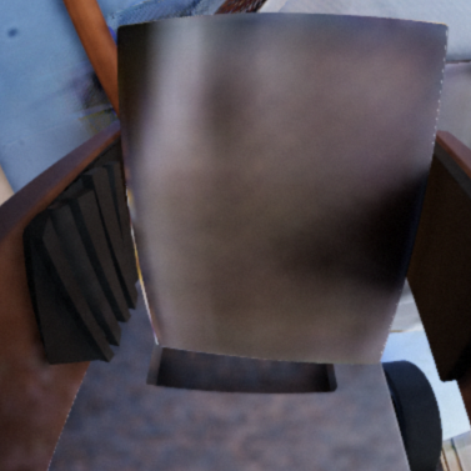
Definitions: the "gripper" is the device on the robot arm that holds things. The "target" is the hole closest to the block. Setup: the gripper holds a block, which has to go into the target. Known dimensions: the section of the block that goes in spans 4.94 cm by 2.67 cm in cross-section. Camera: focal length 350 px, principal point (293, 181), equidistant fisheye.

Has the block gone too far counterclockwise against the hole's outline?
No

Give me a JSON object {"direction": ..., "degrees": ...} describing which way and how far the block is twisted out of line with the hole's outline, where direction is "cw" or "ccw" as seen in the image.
{"direction": "cw", "degrees": 5}

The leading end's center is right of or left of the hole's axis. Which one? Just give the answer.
right

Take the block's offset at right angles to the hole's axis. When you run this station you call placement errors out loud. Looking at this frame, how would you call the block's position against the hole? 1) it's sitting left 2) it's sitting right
2

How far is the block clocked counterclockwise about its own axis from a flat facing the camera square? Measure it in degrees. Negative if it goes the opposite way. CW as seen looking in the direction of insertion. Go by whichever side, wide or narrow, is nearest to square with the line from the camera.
-2

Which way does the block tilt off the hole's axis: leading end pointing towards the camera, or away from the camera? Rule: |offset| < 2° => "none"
towards

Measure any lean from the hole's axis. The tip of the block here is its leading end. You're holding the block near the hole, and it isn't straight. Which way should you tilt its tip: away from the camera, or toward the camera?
away

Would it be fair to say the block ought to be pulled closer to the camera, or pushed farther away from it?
pushed

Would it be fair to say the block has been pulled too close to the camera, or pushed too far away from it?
pulled

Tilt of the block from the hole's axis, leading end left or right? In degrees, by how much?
0°
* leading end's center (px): (271, 325)
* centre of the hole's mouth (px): (241, 349)
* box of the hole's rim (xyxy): [144, 306, 338, 390]
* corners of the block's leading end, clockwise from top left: (186, 286), (362, 294), (381, 365), (158, 354)
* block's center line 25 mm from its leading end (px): (273, 235)
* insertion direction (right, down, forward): [-0.07, 0.86, 0.50]
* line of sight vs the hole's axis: 32°
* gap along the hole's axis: 22.9 mm
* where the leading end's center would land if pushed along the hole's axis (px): (269, 370)
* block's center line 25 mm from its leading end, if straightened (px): (274, 249)
